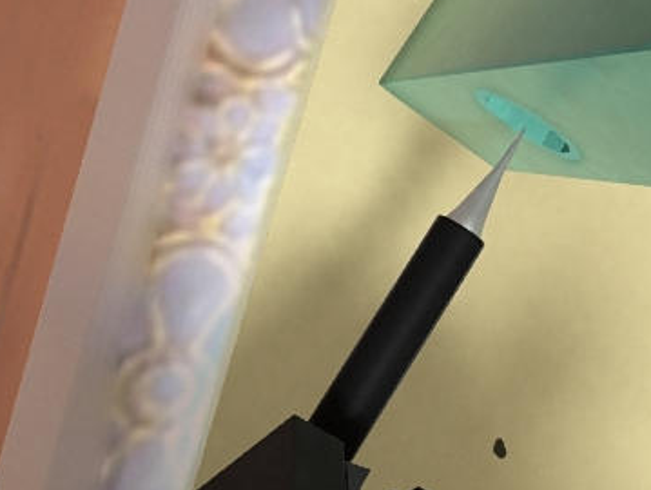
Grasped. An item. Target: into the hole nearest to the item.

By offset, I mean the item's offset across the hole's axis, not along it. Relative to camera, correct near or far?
Far
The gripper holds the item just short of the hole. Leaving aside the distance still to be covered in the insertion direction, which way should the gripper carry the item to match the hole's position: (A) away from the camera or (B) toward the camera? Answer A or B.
A
